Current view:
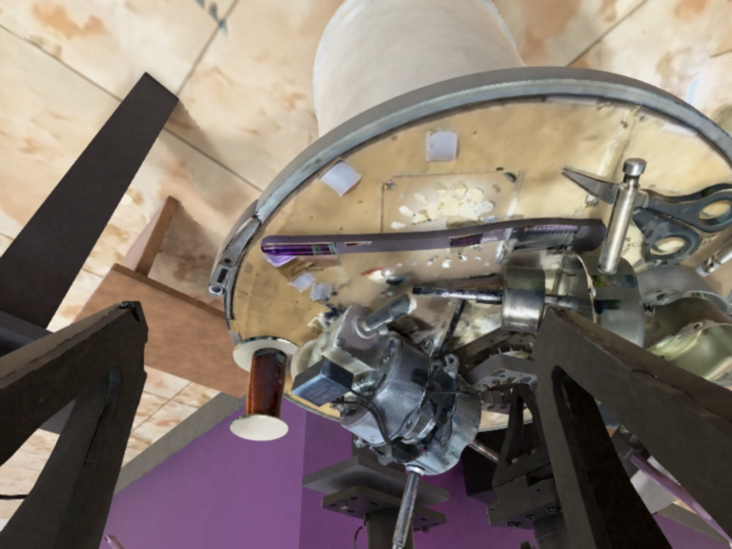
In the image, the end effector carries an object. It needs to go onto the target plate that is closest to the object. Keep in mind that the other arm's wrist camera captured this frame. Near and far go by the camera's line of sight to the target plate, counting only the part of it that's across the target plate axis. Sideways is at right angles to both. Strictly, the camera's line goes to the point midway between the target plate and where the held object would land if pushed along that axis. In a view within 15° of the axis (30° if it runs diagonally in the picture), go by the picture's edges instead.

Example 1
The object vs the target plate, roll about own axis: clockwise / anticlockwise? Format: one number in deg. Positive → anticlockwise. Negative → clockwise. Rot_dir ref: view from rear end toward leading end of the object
23

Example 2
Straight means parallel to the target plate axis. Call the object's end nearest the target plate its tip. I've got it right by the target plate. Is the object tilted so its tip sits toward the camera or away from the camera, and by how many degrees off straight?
Tip toward the camera, 5°

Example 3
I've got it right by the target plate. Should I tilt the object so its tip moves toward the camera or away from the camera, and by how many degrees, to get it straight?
Tip away from the camera, 5°

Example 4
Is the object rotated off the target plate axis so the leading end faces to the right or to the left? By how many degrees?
3° right

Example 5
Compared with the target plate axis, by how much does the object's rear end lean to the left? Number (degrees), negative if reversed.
3

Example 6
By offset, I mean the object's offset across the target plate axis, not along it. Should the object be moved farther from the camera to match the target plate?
No
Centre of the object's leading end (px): (503, 380)
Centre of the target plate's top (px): (509, 365)
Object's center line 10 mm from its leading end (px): (506, 391)
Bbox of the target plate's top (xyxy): [447, 327, 570, 396]
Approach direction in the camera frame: [-0.04, -0.72, 0.69]
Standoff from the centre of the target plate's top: 10.4 mm
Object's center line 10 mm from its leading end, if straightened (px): (507, 391)
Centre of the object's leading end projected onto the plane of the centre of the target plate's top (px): (500, 369)
